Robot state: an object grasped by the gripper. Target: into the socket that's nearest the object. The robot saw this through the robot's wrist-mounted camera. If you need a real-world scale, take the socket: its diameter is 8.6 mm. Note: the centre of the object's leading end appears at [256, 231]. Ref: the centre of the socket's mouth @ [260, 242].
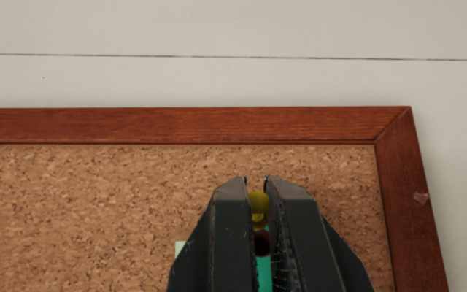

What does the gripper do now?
Tilt the object's rear end 10 degrees down in the image, pivoting on its bottom. Shift the object 1 mm right and 3 mm down in the image. Then push it straight in.
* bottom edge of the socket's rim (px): [261, 256]
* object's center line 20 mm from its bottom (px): [257, 206]
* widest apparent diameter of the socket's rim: 26 px
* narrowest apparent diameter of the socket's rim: 25 px
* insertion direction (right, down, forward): [0.05, 0.41, 0.91]
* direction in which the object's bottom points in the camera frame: [0.04, 0.56, 0.83]
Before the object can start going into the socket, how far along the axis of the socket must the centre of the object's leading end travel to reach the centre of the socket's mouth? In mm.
Can't tell exactly when looking along the axis: roughly 0 to 10 mm. A side view would help.
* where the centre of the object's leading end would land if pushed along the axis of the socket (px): [256, 234]
